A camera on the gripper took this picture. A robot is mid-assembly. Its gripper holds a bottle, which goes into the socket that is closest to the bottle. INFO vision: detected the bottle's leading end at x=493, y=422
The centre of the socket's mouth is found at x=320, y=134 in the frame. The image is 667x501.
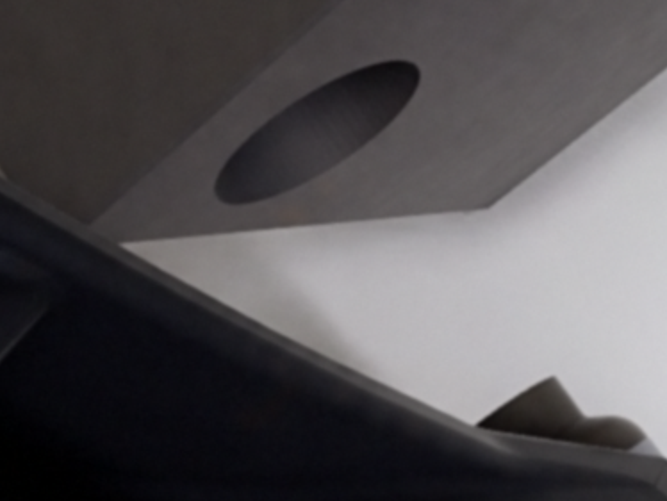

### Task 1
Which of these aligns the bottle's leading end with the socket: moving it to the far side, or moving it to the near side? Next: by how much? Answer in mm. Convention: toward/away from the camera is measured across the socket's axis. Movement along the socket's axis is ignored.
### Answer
Far side, 1.6 mm

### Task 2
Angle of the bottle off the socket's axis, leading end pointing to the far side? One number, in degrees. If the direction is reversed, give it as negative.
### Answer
+4.4

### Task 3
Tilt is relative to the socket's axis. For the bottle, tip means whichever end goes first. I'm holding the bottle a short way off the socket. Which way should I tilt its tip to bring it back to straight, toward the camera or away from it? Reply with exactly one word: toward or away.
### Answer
toward

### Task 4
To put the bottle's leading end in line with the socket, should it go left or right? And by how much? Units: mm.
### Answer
Right, 2.5 mm

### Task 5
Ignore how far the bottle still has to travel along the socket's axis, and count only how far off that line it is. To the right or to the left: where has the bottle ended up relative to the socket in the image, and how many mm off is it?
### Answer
To the left, 2.5 mm

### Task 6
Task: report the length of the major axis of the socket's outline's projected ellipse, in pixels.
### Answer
240 px

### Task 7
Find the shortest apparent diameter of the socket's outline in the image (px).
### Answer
75 px

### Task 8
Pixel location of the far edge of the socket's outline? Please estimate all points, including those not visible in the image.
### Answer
x=339, y=163

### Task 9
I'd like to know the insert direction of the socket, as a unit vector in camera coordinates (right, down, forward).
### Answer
[-0.58, -0.81, 0.04]

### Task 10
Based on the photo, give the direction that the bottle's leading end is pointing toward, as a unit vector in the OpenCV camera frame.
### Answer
[-0.60, -0.80, 0.11]

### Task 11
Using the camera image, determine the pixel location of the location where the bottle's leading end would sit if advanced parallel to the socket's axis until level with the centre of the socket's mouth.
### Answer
x=297, y=143
